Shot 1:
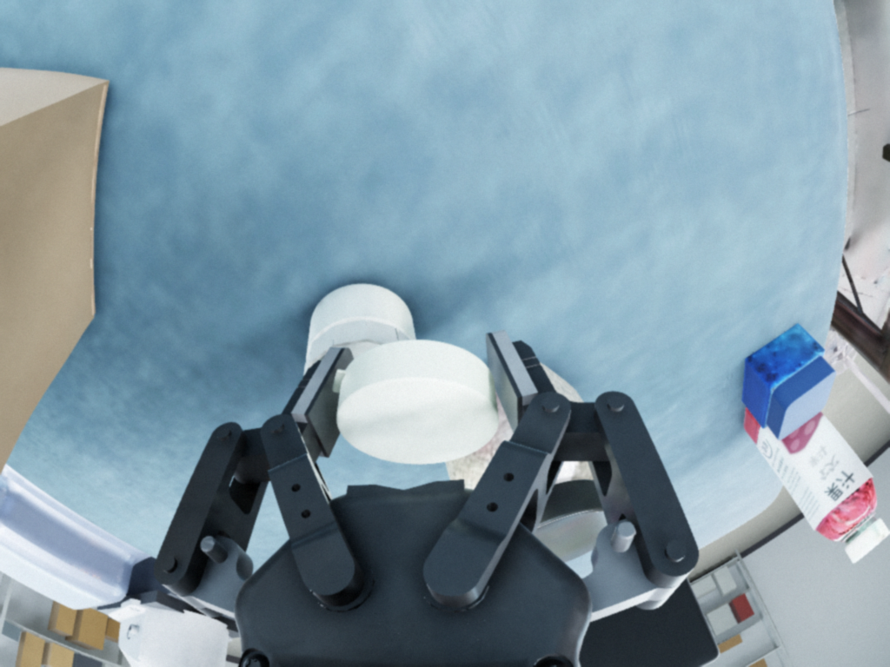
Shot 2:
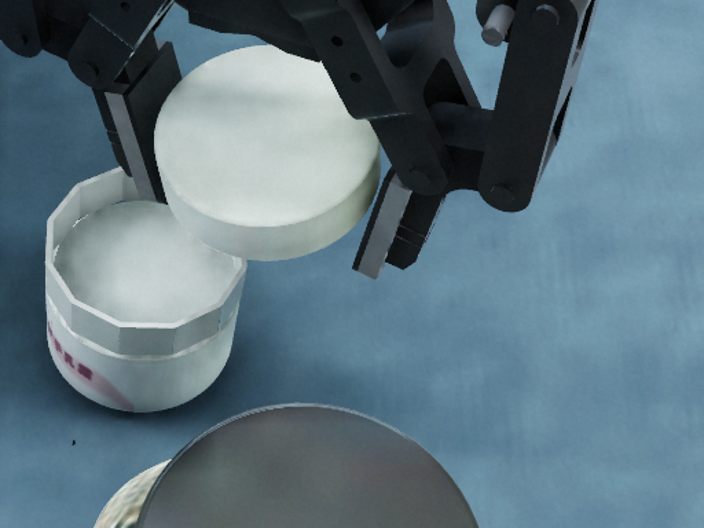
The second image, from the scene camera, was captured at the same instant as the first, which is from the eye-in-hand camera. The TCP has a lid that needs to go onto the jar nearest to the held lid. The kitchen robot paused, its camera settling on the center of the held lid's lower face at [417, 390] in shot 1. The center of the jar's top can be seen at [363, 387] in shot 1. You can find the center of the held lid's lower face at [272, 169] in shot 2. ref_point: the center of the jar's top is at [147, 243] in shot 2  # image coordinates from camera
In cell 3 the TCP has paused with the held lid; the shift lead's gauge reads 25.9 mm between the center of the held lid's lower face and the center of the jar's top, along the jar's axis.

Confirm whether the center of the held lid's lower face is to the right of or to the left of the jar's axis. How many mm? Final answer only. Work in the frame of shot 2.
right, 28.4 mm
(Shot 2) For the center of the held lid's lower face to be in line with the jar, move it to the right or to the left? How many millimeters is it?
left, 28.4 mm
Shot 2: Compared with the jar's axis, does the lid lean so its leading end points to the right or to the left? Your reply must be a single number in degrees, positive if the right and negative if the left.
+11
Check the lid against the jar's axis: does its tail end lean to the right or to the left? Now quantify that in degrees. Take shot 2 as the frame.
left, 11°
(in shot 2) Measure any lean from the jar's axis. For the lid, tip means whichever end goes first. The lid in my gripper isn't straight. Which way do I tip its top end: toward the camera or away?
Away from the camera.
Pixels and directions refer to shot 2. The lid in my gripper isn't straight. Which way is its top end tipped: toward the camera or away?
Toward the camera.
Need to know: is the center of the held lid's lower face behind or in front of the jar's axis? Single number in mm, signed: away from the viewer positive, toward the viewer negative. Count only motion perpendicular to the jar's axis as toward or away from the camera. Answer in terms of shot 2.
+8.7
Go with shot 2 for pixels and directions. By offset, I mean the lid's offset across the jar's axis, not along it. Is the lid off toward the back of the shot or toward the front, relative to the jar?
Toward the back
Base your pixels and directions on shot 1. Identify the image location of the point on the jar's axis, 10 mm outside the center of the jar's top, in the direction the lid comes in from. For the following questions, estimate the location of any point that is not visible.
[364, 404]
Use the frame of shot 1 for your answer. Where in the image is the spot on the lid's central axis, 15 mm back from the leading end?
[417, 426]
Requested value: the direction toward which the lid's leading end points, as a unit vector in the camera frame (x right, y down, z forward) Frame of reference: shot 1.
[-0.03, -0.72, 0.69]
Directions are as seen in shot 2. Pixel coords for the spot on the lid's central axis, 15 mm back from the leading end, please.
[267, 132]
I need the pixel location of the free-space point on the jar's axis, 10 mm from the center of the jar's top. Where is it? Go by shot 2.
[149, 220]
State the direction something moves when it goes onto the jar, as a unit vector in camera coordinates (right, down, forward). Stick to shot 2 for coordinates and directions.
[-0.17, 0.57, 0.80]
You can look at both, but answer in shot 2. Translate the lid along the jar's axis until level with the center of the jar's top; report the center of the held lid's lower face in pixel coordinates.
[260, 231]
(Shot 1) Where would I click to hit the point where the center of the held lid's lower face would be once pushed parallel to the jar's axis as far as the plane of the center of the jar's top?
[410, 344]
